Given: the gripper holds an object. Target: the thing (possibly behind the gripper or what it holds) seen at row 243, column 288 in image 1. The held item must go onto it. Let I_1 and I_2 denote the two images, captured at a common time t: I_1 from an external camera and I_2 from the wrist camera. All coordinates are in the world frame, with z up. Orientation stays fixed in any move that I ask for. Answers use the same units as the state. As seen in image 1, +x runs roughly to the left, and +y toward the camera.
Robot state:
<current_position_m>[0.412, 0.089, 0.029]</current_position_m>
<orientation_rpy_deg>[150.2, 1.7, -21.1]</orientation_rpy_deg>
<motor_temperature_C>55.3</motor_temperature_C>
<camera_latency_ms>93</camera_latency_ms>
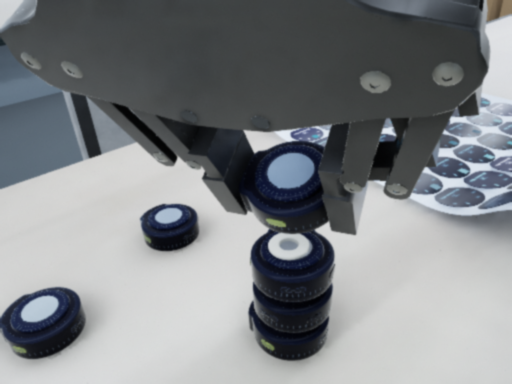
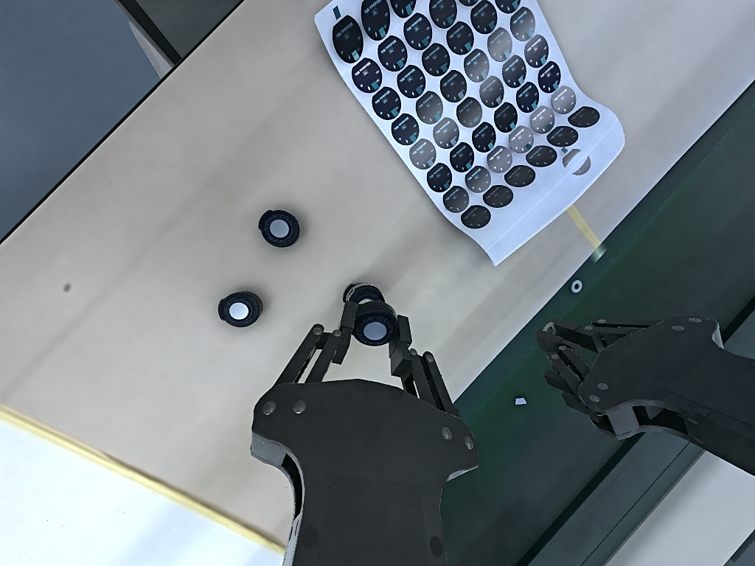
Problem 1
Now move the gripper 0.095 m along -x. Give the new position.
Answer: [0.317, 0.089, 0.029]
